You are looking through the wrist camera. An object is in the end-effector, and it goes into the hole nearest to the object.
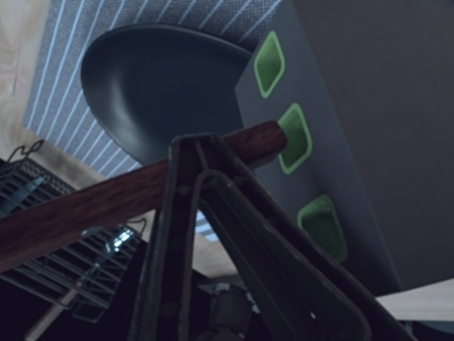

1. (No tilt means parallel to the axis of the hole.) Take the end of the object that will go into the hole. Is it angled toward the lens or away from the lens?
Away from the lens

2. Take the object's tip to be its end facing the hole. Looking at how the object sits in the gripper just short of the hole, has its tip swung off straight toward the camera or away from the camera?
Its tip has swung 8° away from the camera.

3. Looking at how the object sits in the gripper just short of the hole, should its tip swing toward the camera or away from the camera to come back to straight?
Its tip should swing 8° toward the camera.

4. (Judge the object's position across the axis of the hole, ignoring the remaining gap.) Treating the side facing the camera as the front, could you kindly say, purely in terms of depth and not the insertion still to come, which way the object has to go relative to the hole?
Toward the back

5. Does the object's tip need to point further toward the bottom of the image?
Yes

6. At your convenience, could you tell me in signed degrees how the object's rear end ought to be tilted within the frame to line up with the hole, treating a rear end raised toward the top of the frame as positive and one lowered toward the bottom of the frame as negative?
+15°
